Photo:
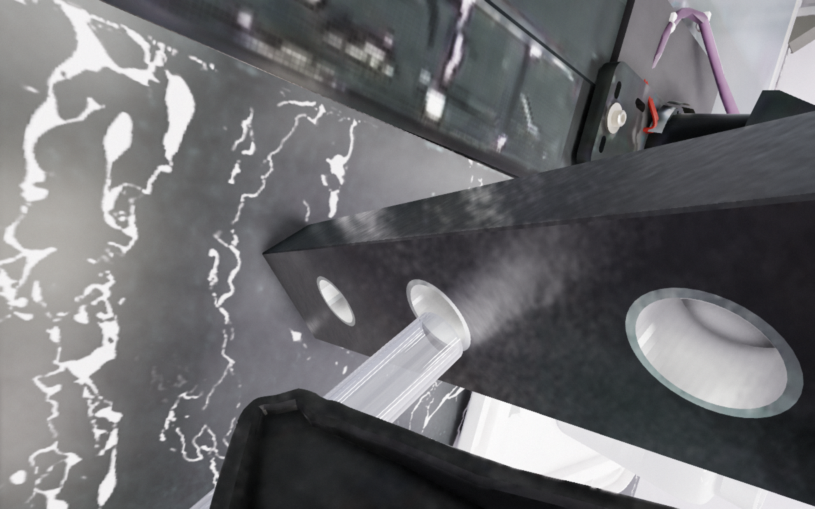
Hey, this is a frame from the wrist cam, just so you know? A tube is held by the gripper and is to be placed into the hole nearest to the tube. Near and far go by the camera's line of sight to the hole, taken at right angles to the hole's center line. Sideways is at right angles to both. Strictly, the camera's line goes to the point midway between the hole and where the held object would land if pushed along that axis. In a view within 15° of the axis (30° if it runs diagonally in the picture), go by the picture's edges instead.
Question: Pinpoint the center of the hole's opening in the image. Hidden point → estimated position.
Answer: (436, 316)

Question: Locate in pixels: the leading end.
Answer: (440, 336)

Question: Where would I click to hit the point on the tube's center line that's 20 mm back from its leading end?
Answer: (373, 396)

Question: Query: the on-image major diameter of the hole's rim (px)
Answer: 76 px

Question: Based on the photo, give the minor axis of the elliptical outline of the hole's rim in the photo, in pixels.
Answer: 33 px

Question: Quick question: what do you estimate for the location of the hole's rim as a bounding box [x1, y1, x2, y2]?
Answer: [410, 284, 465, 346]

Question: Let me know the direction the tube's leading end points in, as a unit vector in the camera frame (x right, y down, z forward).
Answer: [0.68, -0.49, 0.55]

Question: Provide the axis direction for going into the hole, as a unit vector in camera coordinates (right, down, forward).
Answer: [0.71, -0.52, 0.46]

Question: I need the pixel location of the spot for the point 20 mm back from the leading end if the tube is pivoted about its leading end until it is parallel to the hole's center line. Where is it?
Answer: (370, 397)

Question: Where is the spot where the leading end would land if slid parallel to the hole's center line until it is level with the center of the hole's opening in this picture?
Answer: (446, 330)

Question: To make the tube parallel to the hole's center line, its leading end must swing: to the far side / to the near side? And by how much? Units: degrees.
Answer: near side, 5.7°

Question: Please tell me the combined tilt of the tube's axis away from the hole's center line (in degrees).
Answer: 5.7°
